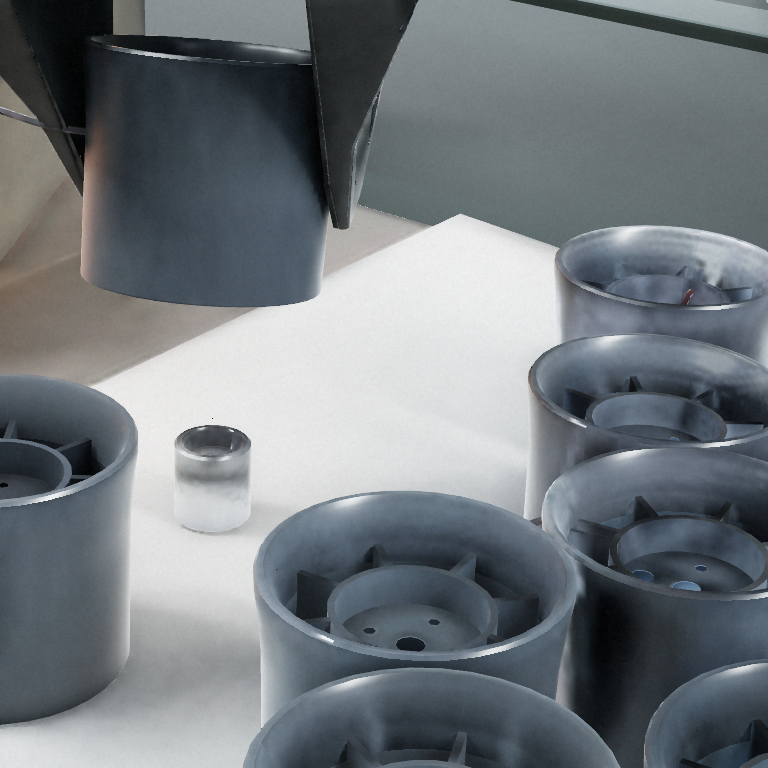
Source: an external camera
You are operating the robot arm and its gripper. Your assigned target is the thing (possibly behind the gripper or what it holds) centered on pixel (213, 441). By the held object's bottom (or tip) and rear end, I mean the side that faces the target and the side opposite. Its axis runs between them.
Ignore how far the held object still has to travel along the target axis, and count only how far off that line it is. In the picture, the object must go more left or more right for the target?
More right
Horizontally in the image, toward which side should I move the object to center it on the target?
The right.
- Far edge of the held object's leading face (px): [200, 259]
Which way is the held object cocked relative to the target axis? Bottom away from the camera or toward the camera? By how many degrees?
Toward, 11°
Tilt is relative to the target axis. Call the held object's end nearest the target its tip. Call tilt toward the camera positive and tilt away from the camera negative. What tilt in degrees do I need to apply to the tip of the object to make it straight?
-11°
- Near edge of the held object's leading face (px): [202, 306]
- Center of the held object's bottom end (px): [201, 281]
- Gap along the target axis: 42.9 mm
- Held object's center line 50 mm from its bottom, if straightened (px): [202, 57]
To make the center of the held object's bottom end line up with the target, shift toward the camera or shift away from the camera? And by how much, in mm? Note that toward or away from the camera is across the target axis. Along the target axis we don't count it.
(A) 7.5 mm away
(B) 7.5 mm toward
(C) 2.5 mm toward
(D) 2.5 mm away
A
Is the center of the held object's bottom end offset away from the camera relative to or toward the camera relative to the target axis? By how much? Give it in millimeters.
Toward, 7.5 mm
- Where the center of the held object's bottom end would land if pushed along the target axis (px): [200, 456]
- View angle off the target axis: 63°
